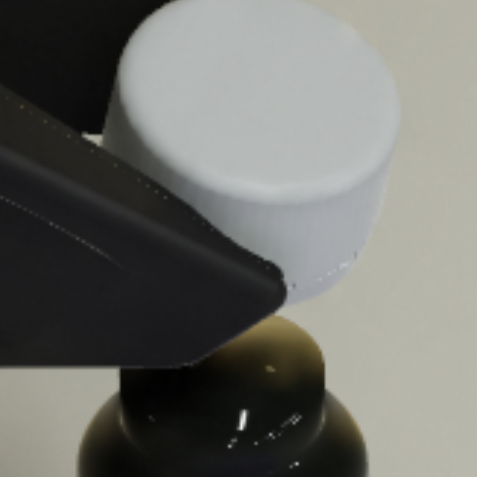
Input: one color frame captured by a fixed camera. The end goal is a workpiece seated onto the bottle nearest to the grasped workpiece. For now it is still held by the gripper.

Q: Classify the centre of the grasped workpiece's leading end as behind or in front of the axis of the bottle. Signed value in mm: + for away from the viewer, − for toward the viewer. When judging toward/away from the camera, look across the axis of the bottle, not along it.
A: 3
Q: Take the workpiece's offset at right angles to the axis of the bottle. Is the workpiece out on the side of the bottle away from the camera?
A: Yes
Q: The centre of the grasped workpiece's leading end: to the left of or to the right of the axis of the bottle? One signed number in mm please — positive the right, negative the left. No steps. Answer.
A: 1
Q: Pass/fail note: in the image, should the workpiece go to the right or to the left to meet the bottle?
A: To the left
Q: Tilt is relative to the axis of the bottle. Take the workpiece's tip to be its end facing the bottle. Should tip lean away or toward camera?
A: toward
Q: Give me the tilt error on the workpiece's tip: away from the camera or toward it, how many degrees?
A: Away from the camera, 14.0°
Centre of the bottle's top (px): (221, 365)
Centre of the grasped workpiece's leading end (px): (234, 204)
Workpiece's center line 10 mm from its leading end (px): (256, 118)
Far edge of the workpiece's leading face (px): (238, 103)
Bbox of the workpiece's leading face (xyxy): [96, 102, 370, 311]
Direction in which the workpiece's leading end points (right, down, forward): [-0.28, 0.59, 0.76]
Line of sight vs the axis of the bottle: 52.4°
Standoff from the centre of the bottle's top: 13 mm
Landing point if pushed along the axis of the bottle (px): (236, 341)
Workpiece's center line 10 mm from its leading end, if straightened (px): (233, 95)
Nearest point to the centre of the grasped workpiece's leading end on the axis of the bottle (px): (219, 228)
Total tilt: 16.9°
